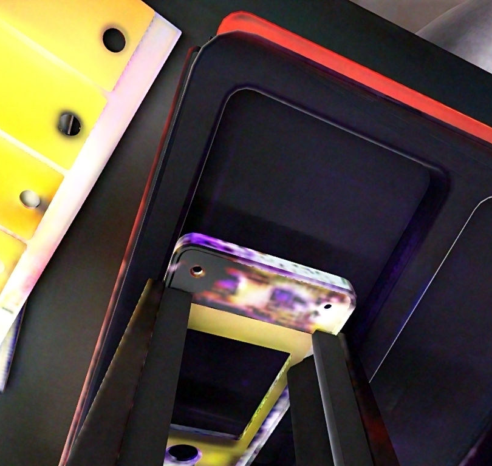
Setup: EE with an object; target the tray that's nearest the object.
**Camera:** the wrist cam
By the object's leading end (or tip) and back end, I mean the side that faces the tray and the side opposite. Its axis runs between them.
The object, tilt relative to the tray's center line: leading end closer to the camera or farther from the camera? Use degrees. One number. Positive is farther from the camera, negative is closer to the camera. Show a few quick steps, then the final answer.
If it were straight, the object would be seen about 41° from end-on
It's seen about 51° from end-on
Its back end leans 51 - 41 = 10° farther from the camera, so its leading end points closer to the camera
So: -10

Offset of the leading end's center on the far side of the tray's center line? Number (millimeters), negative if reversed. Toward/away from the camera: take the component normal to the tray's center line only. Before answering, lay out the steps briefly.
Leading end at (214, 378), tray at (258, 331)
Gap along the axis ≈ 10.6 mm
Pushed straight in, it lands at (216, 358)
Its miss has a component of 26.3 px farther from the camera
Scale that way ≈ 2.33 px/mm
Offset = 26.3 / 2.33 = 11.3 mm
So: 11.3

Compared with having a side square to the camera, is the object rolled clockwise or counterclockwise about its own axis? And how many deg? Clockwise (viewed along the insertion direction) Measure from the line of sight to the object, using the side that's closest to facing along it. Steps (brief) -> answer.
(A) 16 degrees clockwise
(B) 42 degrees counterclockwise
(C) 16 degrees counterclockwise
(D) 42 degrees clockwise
Across its leading end, its midline runs from (135, 362) to (285, 393)
Square to the camera, that would run from (134, 377) to (291, 379)
So it's rolled about 16° clockwise
So: A

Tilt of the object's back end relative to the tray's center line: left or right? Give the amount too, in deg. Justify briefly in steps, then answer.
Leading end at (214, 378)
10 mm back along its center line: (213, 405)
If it were straight, that would be at (212, 401)
The difference has a component of 0.5 px right
At about 3.22 px/mm, that's 0.5 / 3.22 = 0.2 mm
Its back end leans asin(0.2 / 10) = 1° that way, so its leading end points left
So: 1 degree right

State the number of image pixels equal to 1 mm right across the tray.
2.8

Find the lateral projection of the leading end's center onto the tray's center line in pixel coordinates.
(260, 350)
